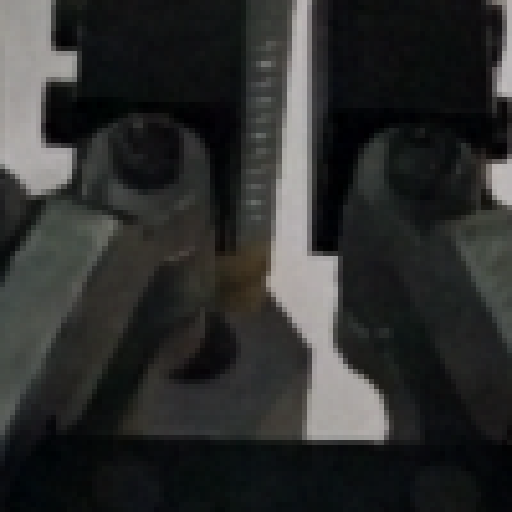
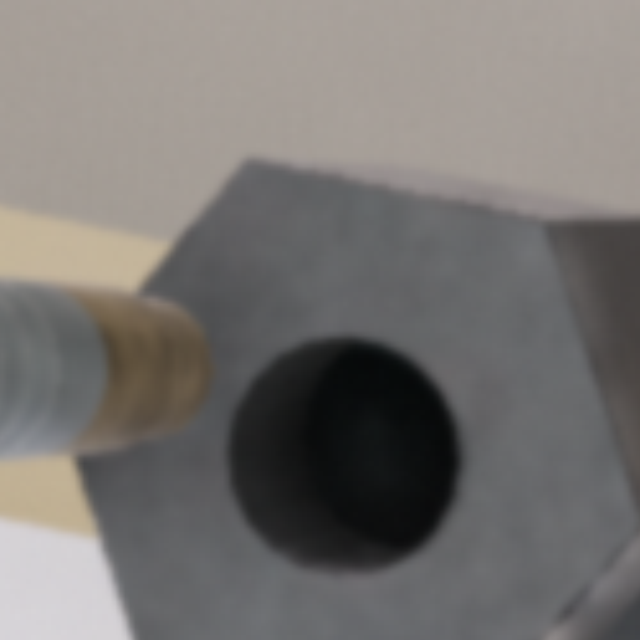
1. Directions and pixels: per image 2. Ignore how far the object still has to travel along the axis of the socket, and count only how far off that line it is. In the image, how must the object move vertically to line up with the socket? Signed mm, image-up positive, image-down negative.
-6.6 mm
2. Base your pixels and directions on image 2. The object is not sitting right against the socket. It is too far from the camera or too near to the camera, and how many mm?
Too far from the camera, by 4.1 mm.
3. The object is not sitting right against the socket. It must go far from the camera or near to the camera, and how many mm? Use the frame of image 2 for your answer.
Near to the camera, by 4.1 mm.
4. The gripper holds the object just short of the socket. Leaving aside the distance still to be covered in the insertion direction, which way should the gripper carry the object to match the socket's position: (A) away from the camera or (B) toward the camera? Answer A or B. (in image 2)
B
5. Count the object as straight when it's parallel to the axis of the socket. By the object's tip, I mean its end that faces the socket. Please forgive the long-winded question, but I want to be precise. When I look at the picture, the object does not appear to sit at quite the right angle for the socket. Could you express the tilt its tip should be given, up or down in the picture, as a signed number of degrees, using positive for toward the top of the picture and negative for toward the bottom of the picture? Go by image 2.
+3°
